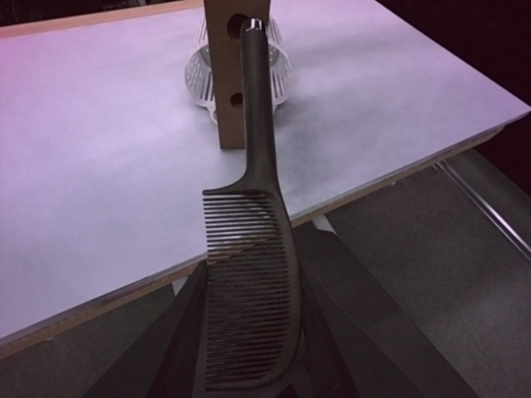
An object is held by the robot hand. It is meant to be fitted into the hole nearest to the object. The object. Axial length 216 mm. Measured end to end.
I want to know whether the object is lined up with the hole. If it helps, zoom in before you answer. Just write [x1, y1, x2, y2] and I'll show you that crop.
[170, 0, 340, 170]
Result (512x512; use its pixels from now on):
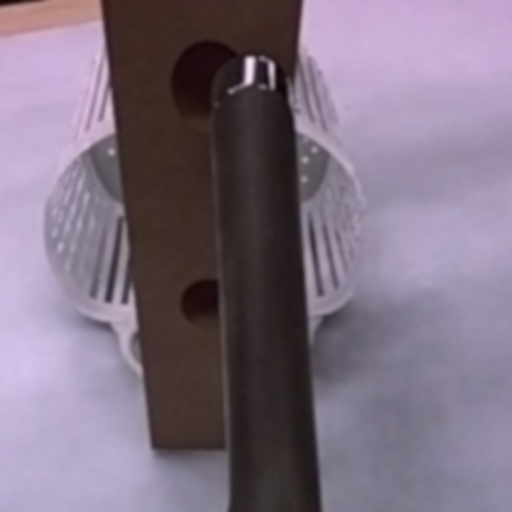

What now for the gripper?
Swing the object's back end 16° to the near side, pivoting on its leading end. Shift the object 9.4 mm left and 8.8 mm to the far side. Then push it straight in.
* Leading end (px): [251, 91]
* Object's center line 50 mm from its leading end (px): [263, 288]
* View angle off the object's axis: 41°
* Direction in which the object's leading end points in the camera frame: [-0.06, -0.98, 0.19]

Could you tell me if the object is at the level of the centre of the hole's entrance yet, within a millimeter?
No
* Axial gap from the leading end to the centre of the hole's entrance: 20.3 mm
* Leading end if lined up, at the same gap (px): [213, 135]
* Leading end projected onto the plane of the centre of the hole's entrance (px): [247, 46]
